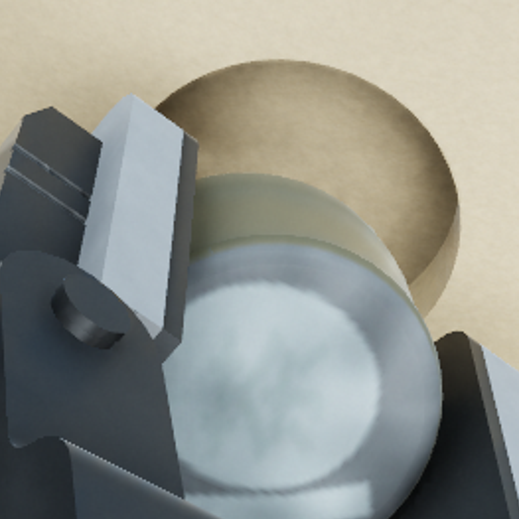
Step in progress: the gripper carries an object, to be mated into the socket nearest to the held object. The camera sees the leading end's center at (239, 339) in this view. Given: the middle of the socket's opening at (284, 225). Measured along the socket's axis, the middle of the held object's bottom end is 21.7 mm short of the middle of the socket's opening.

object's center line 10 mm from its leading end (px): (254, 380)
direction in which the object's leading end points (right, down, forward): [-0.16, -0.36, 0.92]
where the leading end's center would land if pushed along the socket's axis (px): (261, 229)

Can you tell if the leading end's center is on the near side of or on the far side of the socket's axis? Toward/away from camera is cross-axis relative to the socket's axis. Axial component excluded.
far side

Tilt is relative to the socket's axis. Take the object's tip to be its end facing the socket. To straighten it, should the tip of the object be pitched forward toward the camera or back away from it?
The tip should be pitched forward toward the camera.

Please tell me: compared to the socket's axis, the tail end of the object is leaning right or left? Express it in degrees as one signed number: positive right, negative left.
12

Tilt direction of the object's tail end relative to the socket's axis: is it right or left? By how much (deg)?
12° right

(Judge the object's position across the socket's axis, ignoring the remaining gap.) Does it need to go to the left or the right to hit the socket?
right

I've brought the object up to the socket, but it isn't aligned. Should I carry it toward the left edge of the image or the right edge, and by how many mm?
The right edge, 2.2 mm
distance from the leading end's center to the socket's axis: 2.4 mm
